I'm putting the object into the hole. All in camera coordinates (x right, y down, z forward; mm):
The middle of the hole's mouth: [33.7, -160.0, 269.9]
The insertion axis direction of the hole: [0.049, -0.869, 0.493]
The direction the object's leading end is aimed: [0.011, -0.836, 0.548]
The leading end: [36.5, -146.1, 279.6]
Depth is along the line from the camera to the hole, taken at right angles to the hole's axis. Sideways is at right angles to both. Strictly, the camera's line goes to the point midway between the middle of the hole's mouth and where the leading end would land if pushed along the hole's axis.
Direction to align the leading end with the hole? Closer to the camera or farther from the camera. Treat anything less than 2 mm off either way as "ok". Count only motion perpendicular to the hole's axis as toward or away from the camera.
closer
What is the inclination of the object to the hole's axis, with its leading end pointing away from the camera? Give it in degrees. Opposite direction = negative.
+3.4
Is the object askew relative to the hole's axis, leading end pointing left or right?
left
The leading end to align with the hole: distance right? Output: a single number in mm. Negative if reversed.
-1
